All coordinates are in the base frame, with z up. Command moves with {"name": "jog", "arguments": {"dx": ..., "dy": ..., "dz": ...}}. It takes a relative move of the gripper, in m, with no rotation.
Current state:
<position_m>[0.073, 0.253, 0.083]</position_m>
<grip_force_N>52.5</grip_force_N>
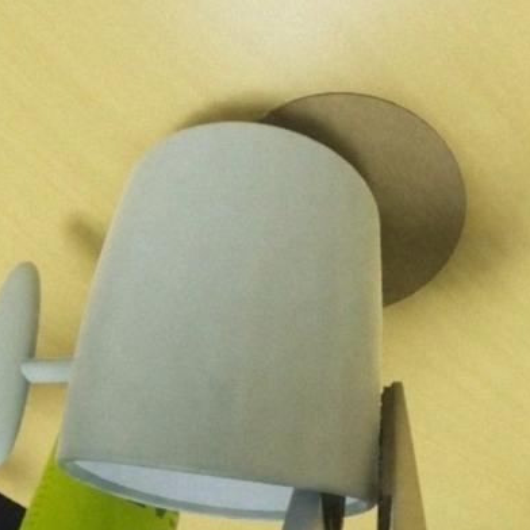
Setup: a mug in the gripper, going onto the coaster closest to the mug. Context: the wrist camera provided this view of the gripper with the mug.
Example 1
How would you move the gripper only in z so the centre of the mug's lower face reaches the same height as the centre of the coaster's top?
{"name": "jog", "arguments": {"dx": 0.000, "dy": 0.000, "dz": -0.019}}
